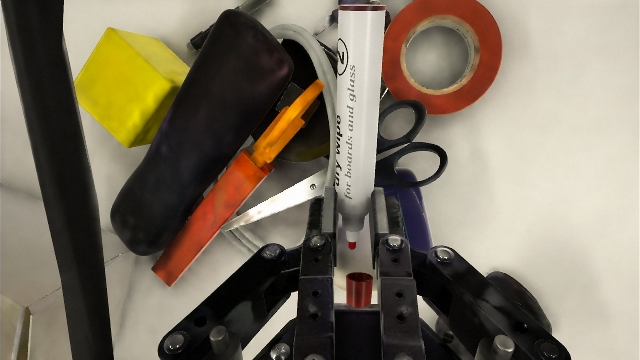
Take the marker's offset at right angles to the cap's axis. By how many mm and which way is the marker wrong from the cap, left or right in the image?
5 mm left
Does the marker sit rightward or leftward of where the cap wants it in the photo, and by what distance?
Leftward, 5 mm
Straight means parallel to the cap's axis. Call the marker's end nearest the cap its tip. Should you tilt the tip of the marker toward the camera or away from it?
toward
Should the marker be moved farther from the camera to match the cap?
Yes
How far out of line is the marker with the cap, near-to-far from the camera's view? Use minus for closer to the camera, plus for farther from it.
-4 mm
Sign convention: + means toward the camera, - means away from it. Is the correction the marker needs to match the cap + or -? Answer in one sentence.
The correction is -.
